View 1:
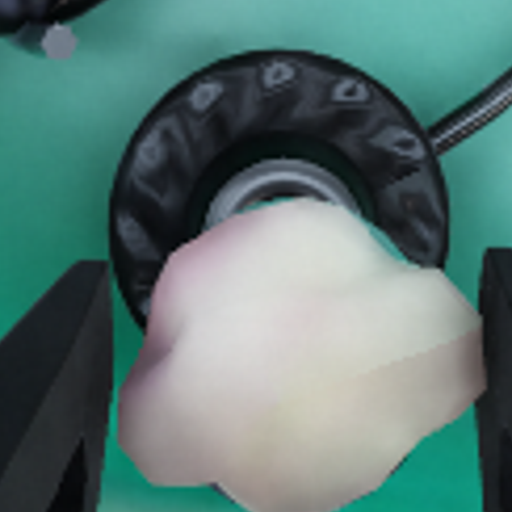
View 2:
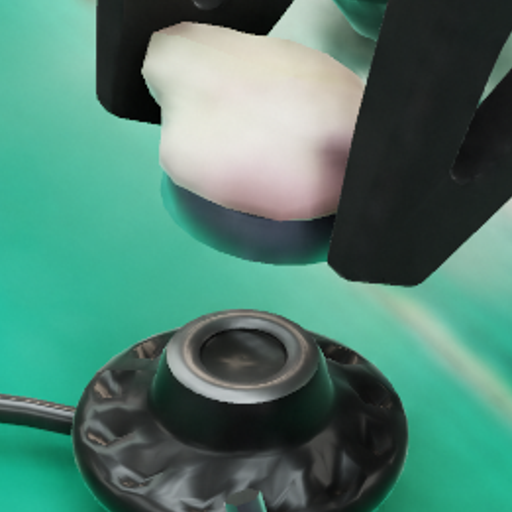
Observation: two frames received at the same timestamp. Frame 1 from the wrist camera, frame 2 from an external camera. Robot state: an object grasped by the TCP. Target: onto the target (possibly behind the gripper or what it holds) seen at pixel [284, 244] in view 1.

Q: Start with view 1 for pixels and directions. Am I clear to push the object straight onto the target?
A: No. Swing the object's back end 4 degrees right and 4 degrees up in the image, pivoting on its leading end. Move the object 4 mm up in the image. Then guide it straight on.
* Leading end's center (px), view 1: (294, 334)
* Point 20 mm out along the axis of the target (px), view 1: (293, 290)
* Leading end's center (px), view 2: (271, 199)
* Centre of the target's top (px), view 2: (243, 350)
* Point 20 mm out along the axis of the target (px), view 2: (245, 211)
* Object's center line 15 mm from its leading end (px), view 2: (287, 86)
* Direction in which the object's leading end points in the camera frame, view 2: [-0.22, 0.75, 0.63]
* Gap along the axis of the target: 20 mm
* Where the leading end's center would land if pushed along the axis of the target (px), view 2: (268, 336)
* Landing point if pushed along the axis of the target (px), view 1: (284, 282)
